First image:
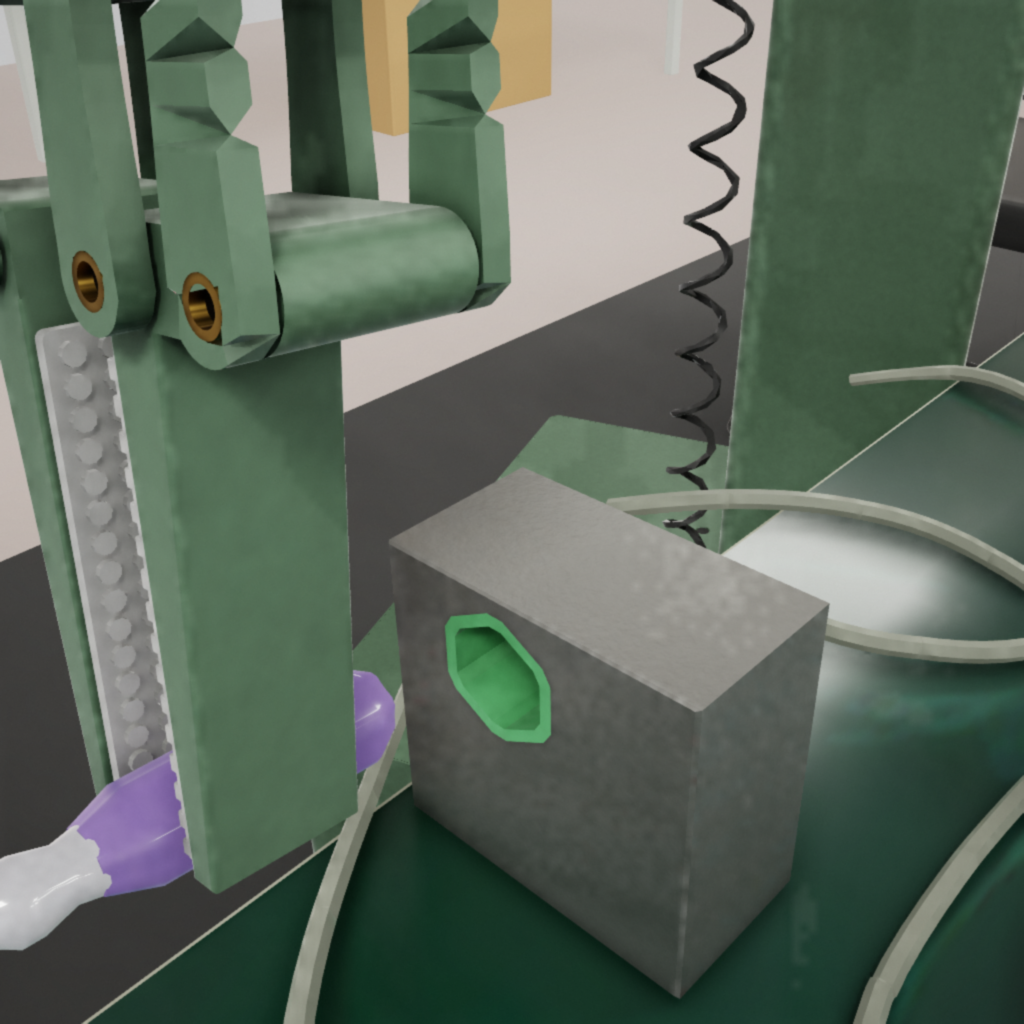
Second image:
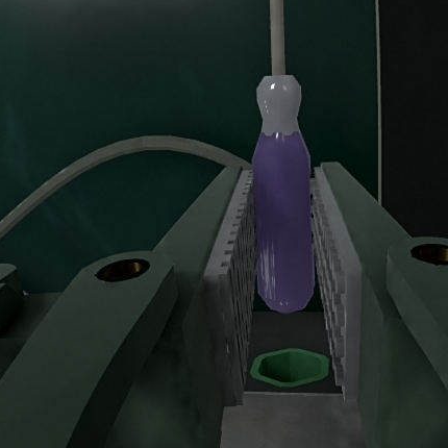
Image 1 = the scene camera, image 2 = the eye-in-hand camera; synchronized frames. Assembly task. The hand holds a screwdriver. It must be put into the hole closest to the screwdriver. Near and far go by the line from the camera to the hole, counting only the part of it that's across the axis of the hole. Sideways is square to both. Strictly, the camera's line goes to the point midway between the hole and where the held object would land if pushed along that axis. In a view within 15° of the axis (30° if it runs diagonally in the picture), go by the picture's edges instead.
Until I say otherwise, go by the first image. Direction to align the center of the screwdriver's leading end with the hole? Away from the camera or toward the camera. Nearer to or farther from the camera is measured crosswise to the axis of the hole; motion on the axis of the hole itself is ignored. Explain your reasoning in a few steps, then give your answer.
The first image: leading end at (374,701), hole at (496,679)
The second image: leading end at (287,304), hole at (290,366)
Let g be the gap along the axis, d the offset away from the first image's camera, and s the offset downward in the first image
s ≈ -8.0 mm
In the first image it looks 17.5 mm out along the axis: 0.84 g + 0.54 d + 0.01 s = 17.5
In the second image it looks 0.0 mm across the axis (right is positive): 0.76 d - 0.65 s = 0.0
Solving: g = 25.3 mm, d = -6.8 mm
Answer: Away

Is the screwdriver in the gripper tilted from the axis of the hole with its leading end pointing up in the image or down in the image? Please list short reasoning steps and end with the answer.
Leading end at (374,701)
50 mm back along its center line: (71,870)
If it were straight, that would be at (77,894)
The difference has a component of 22.4 px up in the image
At about 7.88 px/mm, that's 22.4 / 7.88 = 2.8 mm
Its tail end leans asin(2.8 / 50) = 3° that way, so its leading end points down in the image
Answer: Down

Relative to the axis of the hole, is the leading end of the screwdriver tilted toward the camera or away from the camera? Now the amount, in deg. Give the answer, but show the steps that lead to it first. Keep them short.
Leading end at (374,701)
50 mm back along its center line: (71,870)
If it were straight, that would be at (77,894)
The difference has a component of 5.7 px toward the camera
At about 1.78 px/mm, that's 5.7 / 1.78 = 3.2 mm
Its tail end leans asin(3.2 / 50) = 4° that way, so its leading end points away from the camera
Answer: Away, 4 deg

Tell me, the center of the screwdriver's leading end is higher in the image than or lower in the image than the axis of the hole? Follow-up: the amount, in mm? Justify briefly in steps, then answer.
Leading end at (374,701), hole at (496,679)
Gap along the axis ≈ 25.2 mm
Pushed straight in, it lands at (489,627)
Its miss has a component of 47.2 px up in the image
Scale that way ≈ 5.94 px/mm
Offset = 47.2 / 5.94 = 7.9 mm
Answer: Higher, 7.9 mm
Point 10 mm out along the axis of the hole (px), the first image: (454,708)
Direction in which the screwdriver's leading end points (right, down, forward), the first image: [0.69, -0.32, 0.65]
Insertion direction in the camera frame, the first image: [0.69, -0.40, 0.61]
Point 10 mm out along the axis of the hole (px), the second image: (289,338)
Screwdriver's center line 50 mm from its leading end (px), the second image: (280,123)
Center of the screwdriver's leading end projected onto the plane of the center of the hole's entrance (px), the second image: (290,382)
